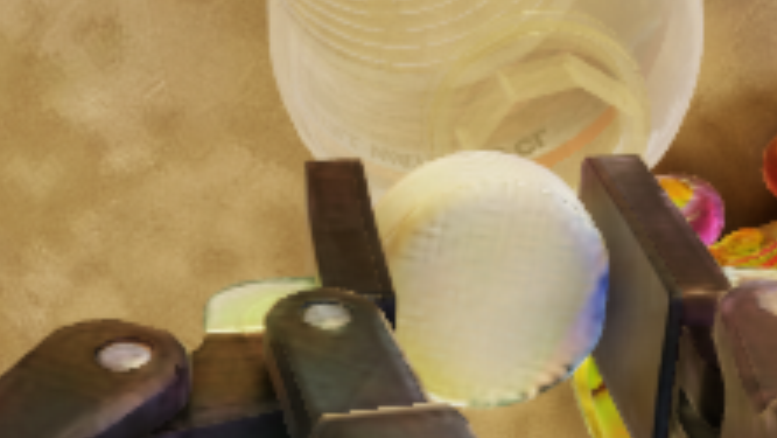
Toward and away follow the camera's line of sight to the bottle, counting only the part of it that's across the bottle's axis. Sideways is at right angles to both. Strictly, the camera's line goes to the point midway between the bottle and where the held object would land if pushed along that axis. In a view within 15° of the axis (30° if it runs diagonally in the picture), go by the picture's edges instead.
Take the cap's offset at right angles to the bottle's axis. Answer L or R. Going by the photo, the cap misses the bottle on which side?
L
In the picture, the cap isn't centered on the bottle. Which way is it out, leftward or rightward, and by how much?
Leftward, 14 mm
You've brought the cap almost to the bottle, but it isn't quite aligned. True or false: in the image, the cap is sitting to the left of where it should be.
True
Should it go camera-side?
Yes.
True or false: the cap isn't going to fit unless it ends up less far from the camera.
True
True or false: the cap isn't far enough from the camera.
False
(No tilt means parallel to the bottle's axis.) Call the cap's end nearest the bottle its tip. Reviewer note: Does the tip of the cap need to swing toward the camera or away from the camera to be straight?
The tip needs to swing 8° toward the camera.
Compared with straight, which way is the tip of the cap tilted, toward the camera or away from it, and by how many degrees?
Away from the camera, 8°
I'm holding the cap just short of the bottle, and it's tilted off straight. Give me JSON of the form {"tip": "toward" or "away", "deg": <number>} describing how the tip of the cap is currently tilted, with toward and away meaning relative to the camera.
{"tip": "away", "deg": 8}
